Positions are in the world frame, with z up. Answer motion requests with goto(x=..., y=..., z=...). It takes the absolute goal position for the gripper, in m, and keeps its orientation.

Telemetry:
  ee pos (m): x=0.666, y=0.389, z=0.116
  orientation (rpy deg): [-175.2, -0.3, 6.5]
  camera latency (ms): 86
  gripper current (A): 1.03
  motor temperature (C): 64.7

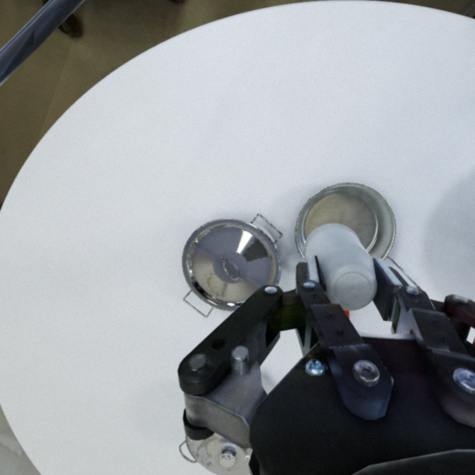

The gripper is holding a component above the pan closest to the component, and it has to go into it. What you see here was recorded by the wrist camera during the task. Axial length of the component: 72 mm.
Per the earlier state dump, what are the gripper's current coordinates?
x=0.666, y=0.389, z=0.116
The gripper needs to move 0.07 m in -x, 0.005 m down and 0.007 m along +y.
goto(x=0.596, y=0.396, z=0.111)
